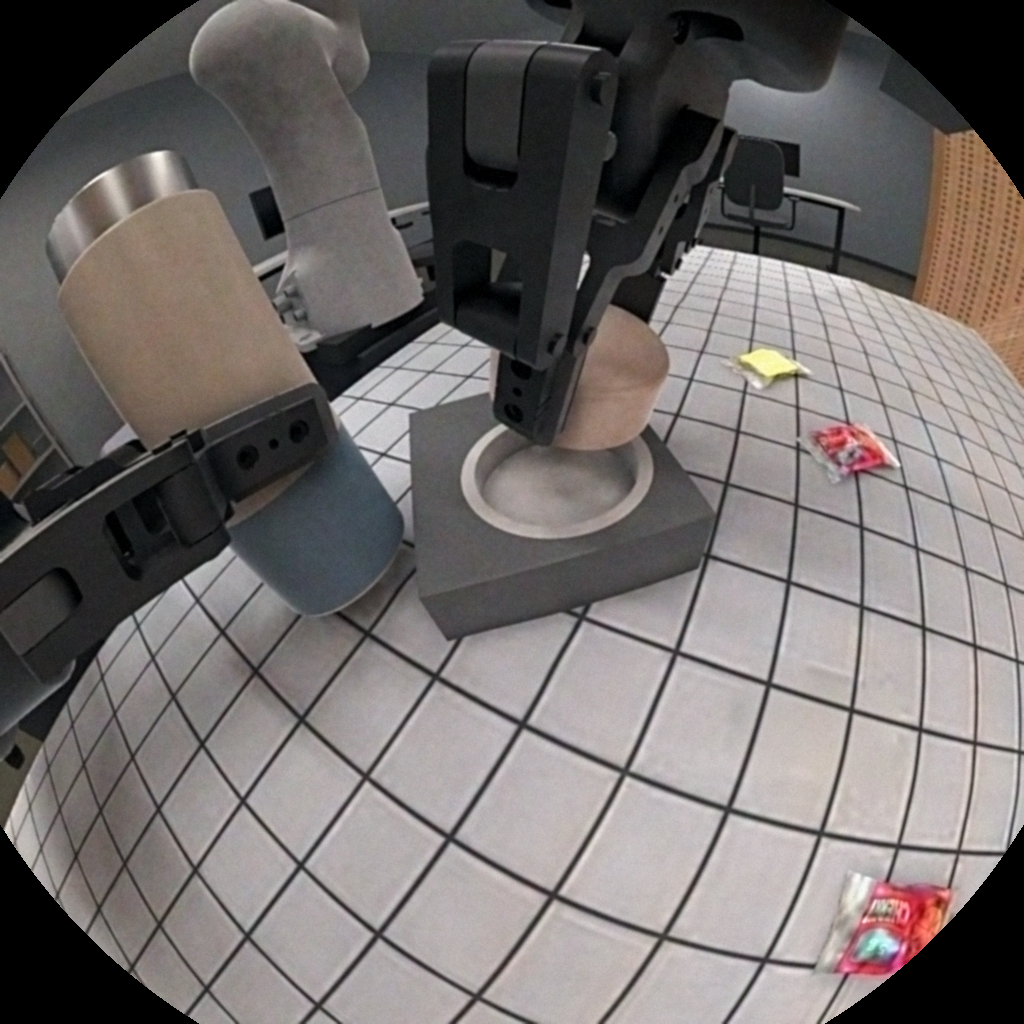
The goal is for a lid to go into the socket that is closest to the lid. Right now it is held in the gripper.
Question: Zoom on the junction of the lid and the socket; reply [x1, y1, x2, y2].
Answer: [410, 270, 770, 630]
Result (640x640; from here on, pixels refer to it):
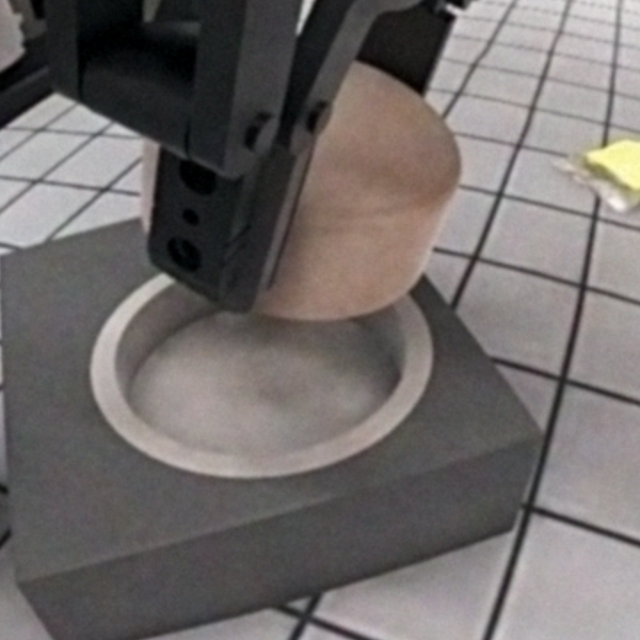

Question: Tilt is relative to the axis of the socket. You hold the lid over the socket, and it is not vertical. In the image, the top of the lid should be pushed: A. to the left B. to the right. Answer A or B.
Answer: A

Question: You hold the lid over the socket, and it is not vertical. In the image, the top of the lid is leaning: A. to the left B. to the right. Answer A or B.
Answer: B

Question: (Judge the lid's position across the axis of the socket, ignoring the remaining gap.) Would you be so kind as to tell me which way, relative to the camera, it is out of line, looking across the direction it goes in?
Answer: Away from the camera

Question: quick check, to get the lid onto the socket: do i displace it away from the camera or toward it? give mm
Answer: toward the camera, 13.7 mm

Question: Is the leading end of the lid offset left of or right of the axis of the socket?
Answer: right

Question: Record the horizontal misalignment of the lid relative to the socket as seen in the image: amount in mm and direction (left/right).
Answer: 8.8 mm right

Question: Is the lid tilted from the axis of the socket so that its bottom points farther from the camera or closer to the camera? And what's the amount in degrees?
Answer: 9° farther

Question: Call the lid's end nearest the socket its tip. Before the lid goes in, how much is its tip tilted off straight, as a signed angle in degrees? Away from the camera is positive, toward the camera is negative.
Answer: +9°
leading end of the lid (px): (287, 212)
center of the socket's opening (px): (259, 341)
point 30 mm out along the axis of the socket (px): (246, 229)
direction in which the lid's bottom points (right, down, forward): [-0.07, 0.55, 0.83]
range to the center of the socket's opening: 16.6 cm
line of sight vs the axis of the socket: 49°
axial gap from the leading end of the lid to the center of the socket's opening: 24.6 mm
